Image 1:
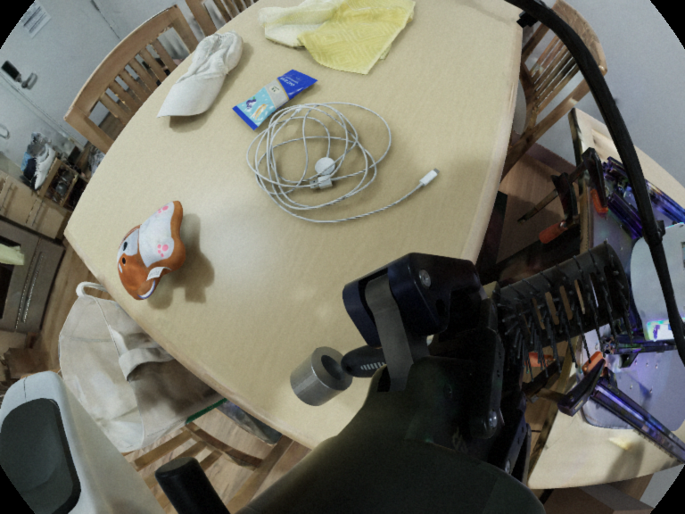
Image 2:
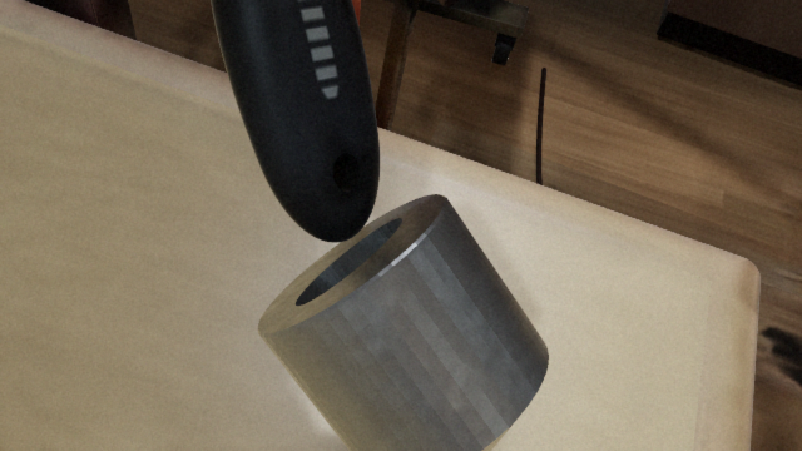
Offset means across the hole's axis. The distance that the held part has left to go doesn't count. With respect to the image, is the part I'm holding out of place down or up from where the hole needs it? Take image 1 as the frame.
down
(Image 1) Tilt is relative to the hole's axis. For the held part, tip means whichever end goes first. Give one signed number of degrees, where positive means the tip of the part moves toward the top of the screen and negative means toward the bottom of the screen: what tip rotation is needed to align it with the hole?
-19.3
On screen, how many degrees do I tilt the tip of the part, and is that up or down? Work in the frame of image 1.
19.3°, down
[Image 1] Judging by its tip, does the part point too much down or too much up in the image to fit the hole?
up
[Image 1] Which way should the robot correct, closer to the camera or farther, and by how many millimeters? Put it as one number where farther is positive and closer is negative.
-8 mm
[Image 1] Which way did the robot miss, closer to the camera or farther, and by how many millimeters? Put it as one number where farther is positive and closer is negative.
+8 mm
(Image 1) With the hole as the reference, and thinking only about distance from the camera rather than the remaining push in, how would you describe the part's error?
Further from the camera than the target
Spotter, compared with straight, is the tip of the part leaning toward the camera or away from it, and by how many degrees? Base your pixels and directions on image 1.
Away from the camera, 8.1°
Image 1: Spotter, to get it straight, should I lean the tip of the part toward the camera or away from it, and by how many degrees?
Toward the camera, 8.1°
